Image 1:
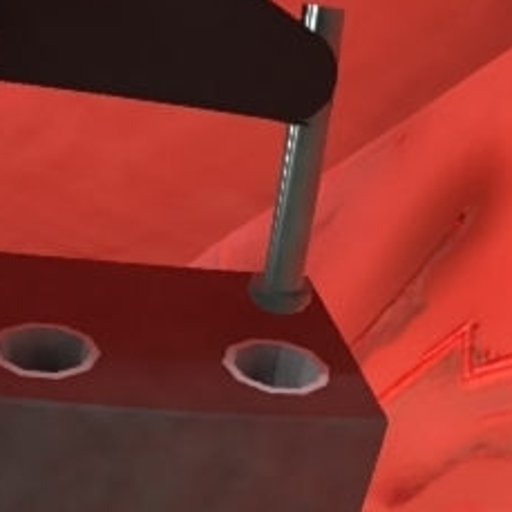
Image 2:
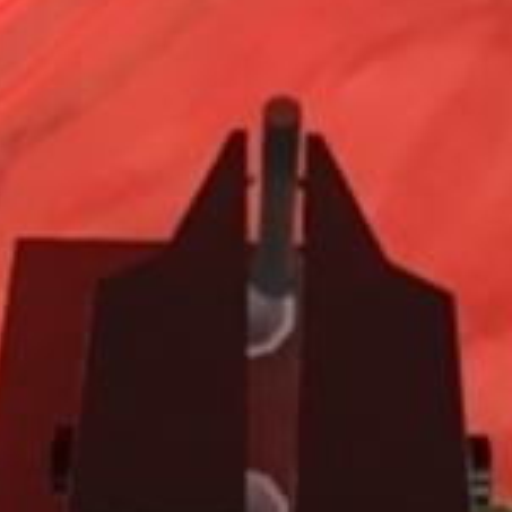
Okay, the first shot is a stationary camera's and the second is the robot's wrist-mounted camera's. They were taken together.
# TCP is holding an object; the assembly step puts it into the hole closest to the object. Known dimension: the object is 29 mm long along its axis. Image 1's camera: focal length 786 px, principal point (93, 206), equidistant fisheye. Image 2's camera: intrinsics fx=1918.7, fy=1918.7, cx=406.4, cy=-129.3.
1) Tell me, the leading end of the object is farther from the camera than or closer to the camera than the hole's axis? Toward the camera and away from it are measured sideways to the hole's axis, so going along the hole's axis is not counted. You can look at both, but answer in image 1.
Closer
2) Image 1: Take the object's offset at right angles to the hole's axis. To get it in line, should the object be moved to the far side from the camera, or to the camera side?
To the far side from the camera, 4.0 mm.
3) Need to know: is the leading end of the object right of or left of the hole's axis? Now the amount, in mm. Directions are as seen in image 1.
Left, 1.0 mm
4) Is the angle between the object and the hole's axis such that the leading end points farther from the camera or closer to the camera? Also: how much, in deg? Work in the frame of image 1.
Farther, 1 degree
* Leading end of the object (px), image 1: (277, 306)
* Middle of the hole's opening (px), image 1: (276, 365)
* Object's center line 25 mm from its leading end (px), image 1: (318, 47)
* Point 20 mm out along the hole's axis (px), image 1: (309, 183)
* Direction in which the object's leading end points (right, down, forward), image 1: [-0.08, 0.94, 0.33]
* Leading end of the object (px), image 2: (274, 284)
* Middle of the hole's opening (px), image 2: (241, 312)
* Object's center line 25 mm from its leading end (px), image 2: (280, 135)
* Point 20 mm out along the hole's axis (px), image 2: (242, 201)
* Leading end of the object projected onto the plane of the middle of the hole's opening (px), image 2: (273, 329)
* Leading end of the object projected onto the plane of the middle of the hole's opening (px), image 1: (263, 381)
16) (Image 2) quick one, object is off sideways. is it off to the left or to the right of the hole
to the right
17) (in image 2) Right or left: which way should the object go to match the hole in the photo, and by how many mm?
Left, 3.5 mm
